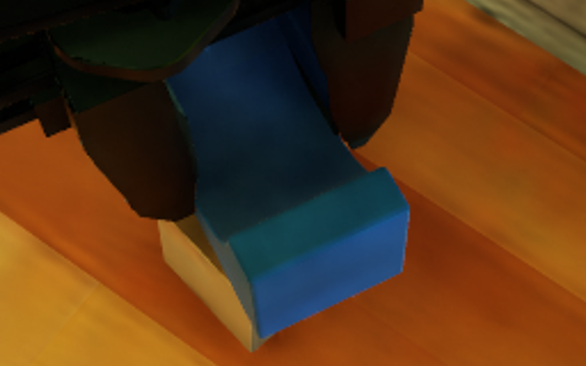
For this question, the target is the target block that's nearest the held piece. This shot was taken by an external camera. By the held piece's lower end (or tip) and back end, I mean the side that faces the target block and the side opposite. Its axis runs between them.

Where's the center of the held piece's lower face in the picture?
[262, 177]
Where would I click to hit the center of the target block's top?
[256, 209]
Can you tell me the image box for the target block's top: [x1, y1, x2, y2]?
[151, 116, 362, 308]
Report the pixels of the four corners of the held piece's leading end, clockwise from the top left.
[129, 86], [263, 28], [404, 273], [259, 342]
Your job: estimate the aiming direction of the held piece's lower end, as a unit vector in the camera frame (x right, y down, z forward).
[0.01, 0.39, 0.92]
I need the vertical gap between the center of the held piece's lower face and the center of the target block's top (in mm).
9.2 mm
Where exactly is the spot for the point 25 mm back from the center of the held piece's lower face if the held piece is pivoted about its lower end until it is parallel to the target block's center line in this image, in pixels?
[263, 115]
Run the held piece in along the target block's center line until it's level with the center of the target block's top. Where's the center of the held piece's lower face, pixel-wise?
[261, 196]
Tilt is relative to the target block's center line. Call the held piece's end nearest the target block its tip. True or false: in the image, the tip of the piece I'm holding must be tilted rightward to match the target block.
False
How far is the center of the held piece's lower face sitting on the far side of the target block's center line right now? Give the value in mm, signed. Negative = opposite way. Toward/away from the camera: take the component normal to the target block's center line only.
+2.7
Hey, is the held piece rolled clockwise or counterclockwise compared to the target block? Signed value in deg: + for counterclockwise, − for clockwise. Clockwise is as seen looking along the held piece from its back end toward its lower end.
-16
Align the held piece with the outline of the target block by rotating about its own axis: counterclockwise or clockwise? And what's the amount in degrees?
counterclockwise, 16°
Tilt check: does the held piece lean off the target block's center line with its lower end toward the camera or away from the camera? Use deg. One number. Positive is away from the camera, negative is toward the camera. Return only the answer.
-1
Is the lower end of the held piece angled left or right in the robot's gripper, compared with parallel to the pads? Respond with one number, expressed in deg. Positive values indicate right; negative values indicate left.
0
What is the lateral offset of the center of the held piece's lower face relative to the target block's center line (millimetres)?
2.9 mm
